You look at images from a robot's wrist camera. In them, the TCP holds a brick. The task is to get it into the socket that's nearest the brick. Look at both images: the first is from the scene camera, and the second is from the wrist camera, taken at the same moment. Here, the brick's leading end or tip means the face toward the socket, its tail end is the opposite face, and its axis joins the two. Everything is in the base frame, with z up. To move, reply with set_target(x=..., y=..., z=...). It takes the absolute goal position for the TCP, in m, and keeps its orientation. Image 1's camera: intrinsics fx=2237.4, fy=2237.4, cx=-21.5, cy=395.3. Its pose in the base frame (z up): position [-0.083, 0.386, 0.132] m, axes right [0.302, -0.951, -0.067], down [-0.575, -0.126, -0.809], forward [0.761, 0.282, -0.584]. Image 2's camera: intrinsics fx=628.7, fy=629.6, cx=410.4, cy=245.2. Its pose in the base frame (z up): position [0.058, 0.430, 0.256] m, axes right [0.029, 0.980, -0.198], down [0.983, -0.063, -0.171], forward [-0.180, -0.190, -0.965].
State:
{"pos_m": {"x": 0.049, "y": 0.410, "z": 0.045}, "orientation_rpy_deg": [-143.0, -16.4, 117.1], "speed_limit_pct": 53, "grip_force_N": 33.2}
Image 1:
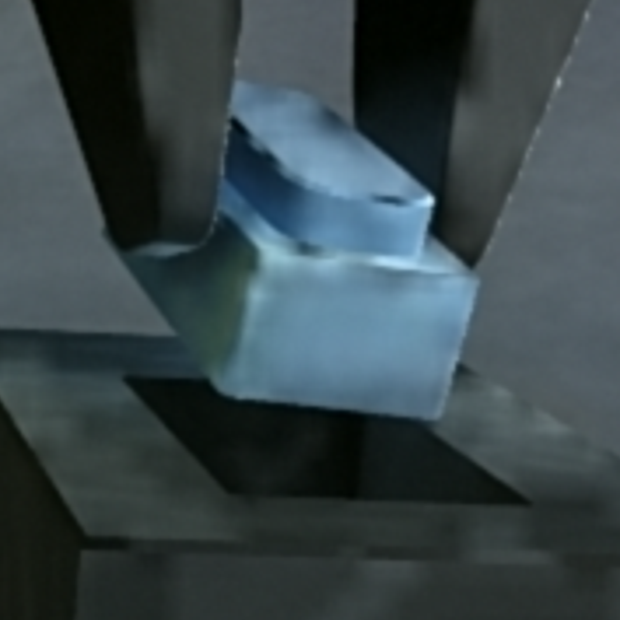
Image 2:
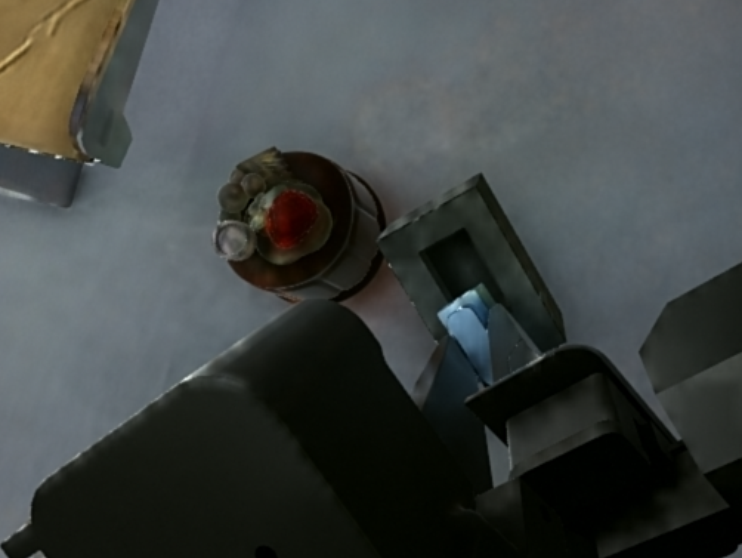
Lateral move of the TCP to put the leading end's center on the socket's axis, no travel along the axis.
set_target(x=0.033, y=0.403, z=0.052)

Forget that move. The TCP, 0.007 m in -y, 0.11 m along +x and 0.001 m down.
set_target(x=0.159, y=0.403, z=0.044)
